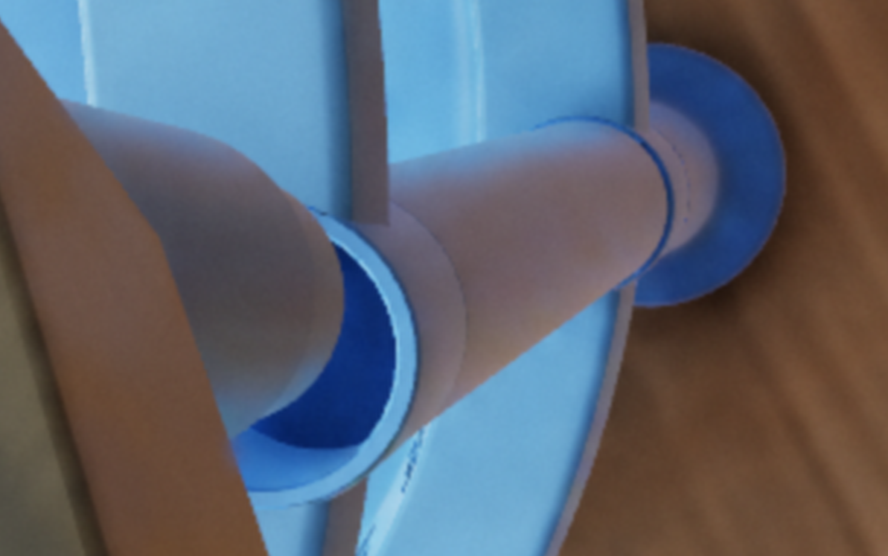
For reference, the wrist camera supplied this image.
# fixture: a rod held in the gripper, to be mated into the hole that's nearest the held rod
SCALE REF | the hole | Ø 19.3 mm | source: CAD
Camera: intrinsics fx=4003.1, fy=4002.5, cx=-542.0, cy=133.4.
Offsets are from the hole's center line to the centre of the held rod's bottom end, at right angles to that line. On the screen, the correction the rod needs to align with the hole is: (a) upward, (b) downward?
(b) downward
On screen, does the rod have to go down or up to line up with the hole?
Down
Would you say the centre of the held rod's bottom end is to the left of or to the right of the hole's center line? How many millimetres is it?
right, 0.5 mm
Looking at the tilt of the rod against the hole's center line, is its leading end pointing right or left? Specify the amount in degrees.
right, 3°
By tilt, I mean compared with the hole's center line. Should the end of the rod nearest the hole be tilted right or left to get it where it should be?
left
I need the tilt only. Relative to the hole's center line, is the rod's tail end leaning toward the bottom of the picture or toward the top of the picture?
up
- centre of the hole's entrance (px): [258, 353]
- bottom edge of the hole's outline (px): [257, 489]
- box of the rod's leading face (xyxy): [94, 171, 346, 426]
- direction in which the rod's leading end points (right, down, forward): [0.41, 0.06, 0.91]
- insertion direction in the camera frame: [0.36, -0.03, 0.93]
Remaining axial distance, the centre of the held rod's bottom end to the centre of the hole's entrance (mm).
Can't tell exactly from nearly end-on: probably 10 to 40 mm. A side view would settle it.
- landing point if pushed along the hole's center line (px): [266, 280]
